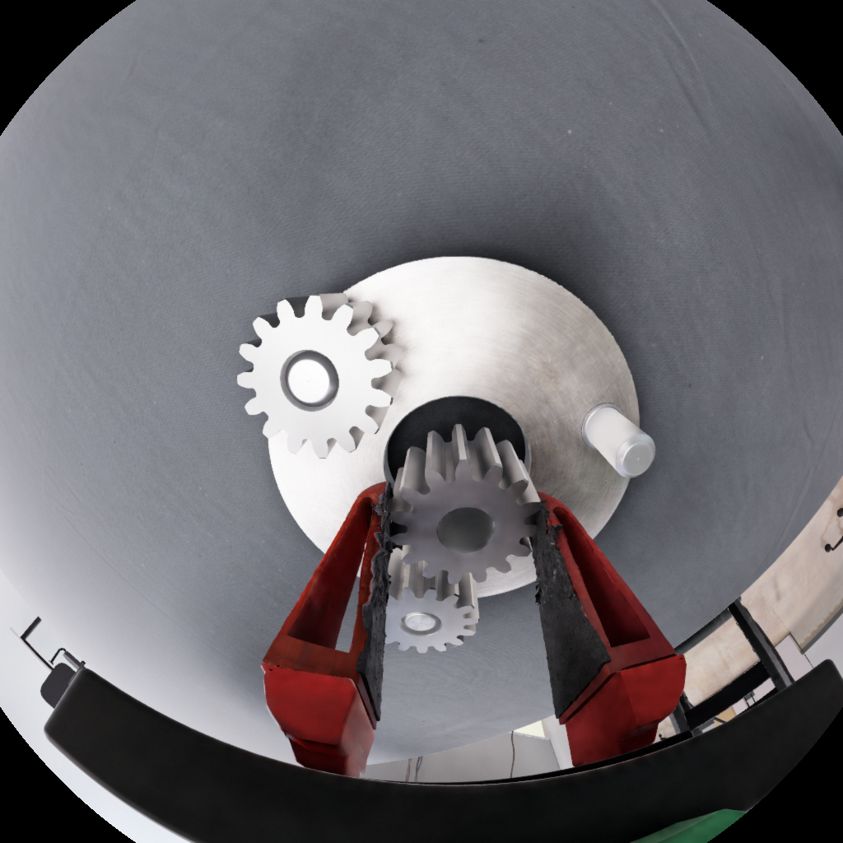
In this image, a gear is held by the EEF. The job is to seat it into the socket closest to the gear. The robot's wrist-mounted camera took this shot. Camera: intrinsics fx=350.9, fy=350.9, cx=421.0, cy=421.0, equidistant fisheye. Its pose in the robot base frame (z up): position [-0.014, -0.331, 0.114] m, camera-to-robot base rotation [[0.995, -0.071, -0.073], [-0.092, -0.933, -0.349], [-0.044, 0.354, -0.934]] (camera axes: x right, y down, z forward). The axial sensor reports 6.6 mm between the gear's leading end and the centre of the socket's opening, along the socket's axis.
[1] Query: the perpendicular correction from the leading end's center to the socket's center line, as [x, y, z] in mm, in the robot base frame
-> [-0.7, 2.7, 0.0]
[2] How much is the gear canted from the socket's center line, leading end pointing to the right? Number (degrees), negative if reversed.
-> 0
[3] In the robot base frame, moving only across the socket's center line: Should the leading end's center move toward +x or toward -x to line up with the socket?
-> -x
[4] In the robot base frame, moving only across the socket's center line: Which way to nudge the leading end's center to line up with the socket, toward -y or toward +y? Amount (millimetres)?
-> +y, 2.7 mm
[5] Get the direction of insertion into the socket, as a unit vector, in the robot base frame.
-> [0.00, 0.00, -1.00]
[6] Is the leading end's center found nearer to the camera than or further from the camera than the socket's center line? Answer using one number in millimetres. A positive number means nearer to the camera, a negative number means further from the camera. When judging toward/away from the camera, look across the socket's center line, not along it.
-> -2.7
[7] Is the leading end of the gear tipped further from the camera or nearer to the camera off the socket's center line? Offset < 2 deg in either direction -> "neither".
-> neither
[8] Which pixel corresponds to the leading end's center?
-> (461, 484)
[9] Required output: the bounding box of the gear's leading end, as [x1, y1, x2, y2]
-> [397, 423, 524, 534]
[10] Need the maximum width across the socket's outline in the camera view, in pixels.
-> 145 px
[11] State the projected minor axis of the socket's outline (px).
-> 127 px
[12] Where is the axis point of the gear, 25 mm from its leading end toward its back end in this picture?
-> (466, 530)
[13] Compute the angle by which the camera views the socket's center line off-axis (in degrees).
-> 28 deg
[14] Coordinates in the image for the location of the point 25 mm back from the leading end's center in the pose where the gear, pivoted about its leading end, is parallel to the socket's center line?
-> (466, 531)
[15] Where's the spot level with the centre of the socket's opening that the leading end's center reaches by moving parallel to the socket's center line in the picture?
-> (460, 474)
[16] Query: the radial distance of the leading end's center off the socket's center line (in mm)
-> 2.8 mm
